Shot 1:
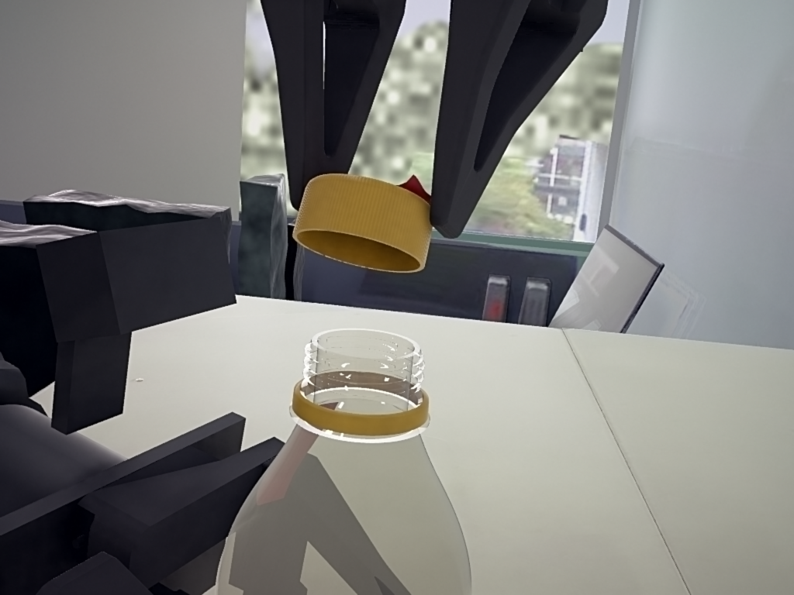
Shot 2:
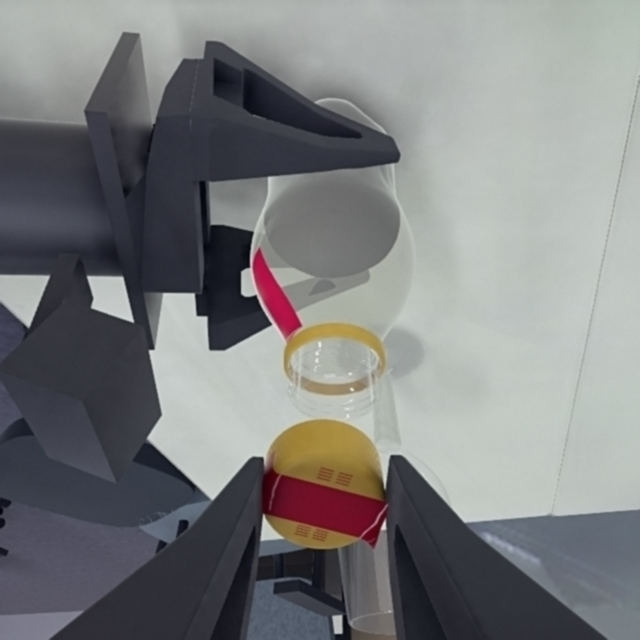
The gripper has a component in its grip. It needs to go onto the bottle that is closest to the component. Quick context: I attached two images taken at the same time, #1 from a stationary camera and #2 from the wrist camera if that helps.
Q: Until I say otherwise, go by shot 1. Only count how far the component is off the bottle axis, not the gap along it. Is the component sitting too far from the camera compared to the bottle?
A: Yes
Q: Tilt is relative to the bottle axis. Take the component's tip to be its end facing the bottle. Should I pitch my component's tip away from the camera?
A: Yes.
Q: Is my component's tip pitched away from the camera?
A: No.
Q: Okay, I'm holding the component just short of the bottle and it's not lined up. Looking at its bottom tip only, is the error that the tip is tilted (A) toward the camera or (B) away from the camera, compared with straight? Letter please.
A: A
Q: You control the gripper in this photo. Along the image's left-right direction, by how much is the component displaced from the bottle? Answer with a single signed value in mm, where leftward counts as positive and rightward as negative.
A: +3 mm
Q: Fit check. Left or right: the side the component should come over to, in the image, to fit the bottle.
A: Right
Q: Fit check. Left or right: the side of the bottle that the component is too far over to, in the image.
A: Left
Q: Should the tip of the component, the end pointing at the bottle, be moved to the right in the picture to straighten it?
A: Yes
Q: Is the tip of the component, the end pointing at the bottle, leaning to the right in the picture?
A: No
